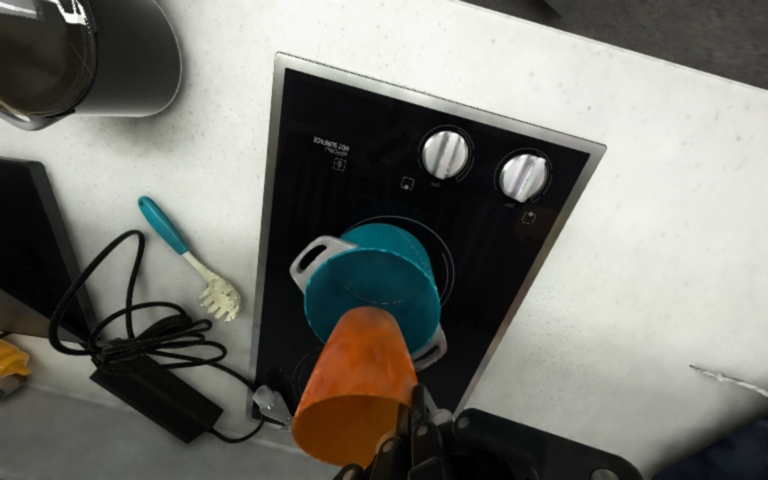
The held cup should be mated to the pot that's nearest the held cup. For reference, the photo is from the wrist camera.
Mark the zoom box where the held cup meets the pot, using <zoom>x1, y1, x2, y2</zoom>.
<zoom>220, 140, 560, 480</zoom>
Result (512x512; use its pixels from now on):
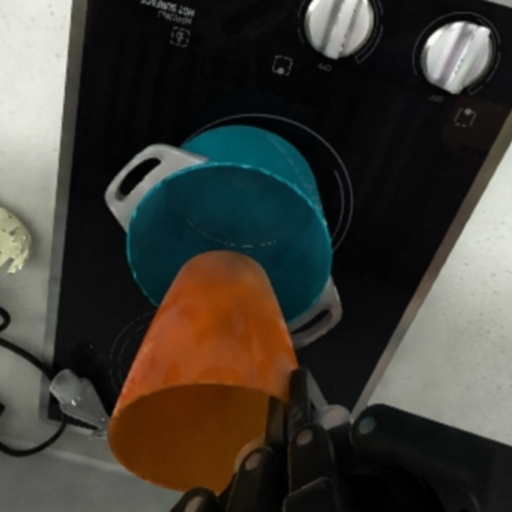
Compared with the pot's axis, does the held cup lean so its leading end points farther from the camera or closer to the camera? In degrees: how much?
6° closer
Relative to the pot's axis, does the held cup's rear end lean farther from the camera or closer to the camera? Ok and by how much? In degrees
6° farther
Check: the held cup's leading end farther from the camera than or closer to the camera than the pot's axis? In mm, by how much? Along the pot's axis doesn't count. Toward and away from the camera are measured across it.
13.8 mm farther
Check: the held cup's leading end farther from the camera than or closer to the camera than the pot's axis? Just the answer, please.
Farther
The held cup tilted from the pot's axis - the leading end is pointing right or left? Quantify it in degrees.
5° left
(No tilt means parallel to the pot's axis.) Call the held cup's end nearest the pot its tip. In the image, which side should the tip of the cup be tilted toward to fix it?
Right
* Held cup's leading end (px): (222, 284)
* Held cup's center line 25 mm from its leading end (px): (220, 323)
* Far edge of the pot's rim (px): (212, 332)
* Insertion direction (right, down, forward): [0.08, -0.37, 0.93]
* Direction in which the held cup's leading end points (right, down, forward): [0.00, -0.47, 0.88]
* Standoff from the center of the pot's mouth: 5.7 mm
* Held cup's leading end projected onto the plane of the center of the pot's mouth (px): (224, 277)
